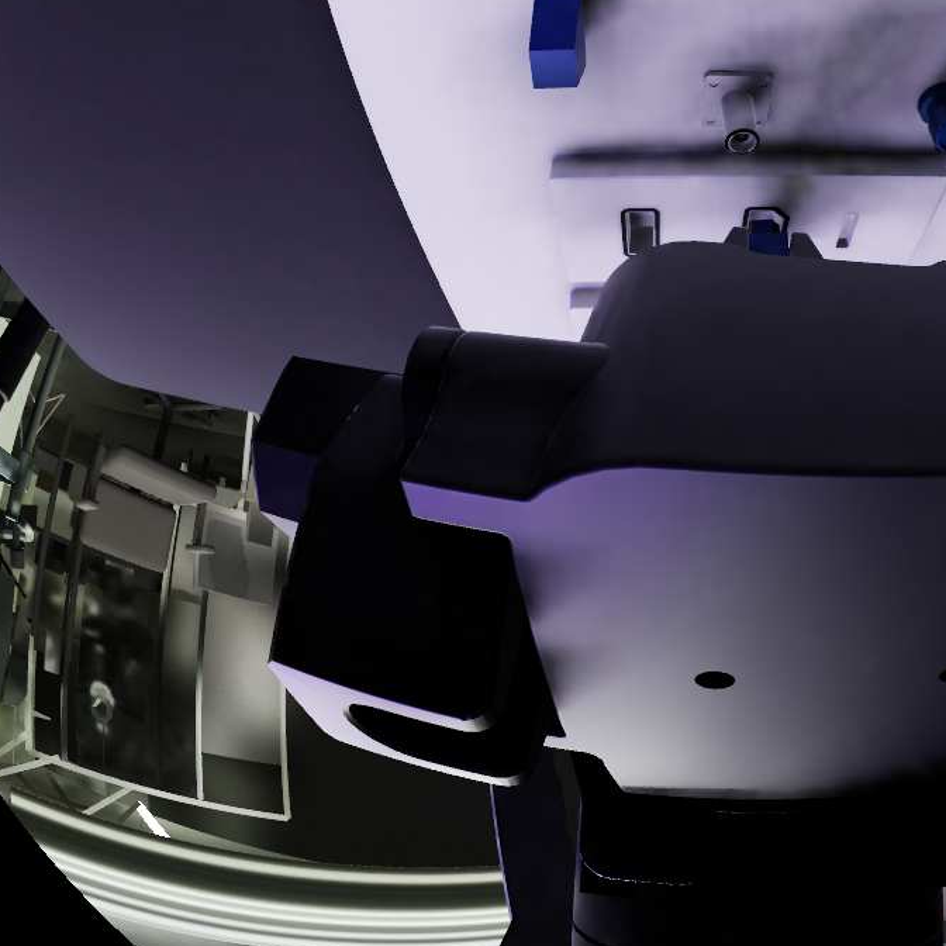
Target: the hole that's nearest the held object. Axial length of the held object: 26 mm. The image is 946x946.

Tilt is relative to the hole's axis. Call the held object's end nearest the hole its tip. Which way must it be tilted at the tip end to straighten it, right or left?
left
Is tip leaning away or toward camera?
away
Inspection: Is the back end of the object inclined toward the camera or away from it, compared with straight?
The back end is inclined 18° toward the camera.
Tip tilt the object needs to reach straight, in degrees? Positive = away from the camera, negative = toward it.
-18°
